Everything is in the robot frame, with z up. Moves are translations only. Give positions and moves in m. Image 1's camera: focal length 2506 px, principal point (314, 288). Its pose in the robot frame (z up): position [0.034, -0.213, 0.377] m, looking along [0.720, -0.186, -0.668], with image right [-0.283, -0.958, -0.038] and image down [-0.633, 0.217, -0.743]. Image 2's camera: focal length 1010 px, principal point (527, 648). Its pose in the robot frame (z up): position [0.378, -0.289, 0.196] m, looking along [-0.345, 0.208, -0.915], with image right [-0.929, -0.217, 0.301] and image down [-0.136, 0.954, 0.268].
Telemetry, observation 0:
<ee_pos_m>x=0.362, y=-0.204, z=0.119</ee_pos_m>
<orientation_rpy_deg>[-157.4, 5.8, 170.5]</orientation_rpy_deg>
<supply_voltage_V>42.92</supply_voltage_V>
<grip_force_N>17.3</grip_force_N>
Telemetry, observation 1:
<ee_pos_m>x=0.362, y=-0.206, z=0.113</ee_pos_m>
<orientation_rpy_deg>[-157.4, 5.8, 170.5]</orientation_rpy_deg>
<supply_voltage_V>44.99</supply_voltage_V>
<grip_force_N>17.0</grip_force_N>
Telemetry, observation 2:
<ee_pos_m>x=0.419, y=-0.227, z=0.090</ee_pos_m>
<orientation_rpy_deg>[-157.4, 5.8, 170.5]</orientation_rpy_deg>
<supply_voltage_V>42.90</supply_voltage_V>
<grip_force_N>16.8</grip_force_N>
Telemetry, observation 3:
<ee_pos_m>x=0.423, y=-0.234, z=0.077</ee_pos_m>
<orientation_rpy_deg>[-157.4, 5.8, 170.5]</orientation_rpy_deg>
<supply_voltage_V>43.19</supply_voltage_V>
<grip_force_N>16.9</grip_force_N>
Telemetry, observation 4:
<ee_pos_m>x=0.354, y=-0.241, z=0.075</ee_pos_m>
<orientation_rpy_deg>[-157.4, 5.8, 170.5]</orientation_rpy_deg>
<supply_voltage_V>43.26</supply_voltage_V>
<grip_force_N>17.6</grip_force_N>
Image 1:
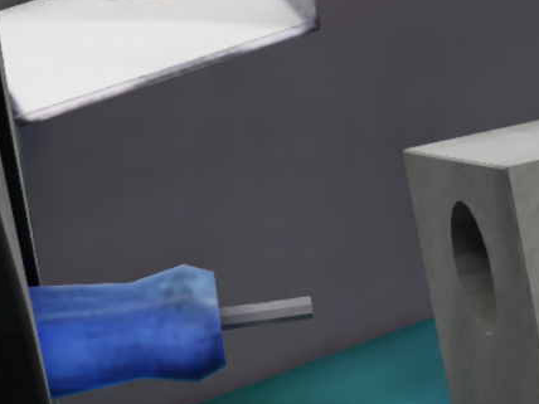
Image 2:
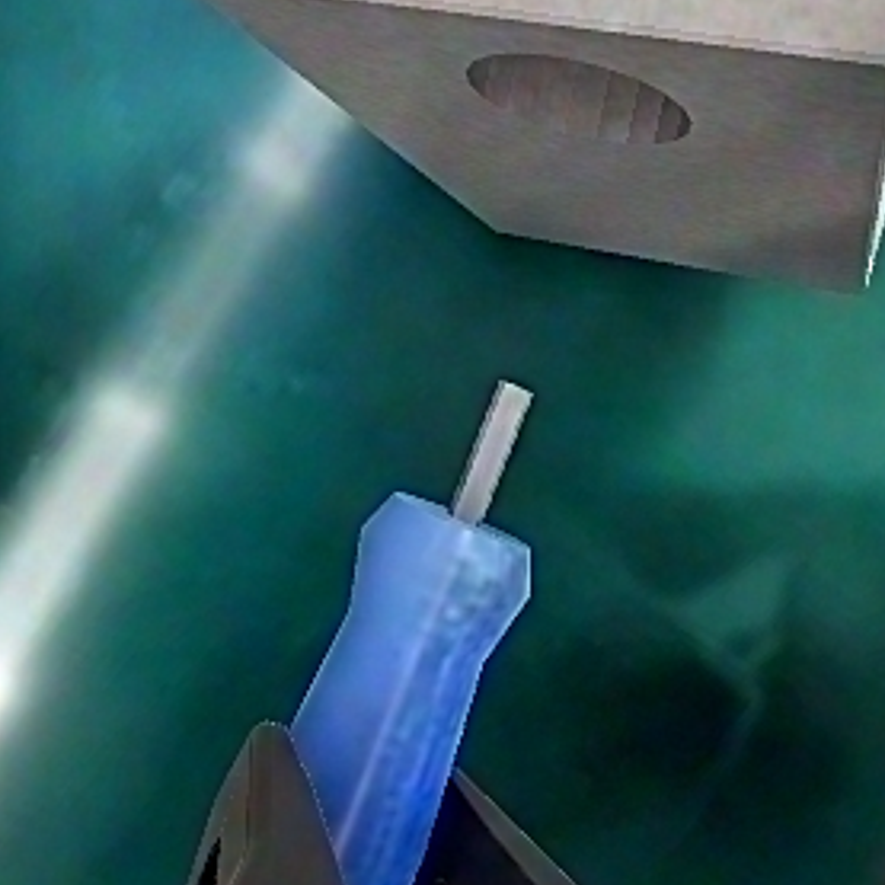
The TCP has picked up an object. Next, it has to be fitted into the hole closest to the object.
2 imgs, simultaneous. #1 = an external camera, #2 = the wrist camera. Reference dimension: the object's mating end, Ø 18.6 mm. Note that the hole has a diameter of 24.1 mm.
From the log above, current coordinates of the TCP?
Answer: x=0.354, y=-0.241, z=0.075

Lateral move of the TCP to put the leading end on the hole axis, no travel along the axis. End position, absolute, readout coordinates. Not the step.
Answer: x=0.354, y=-0.241, z=0.076

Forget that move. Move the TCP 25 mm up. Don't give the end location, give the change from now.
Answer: x=0.000, y=0.000, z=0.025
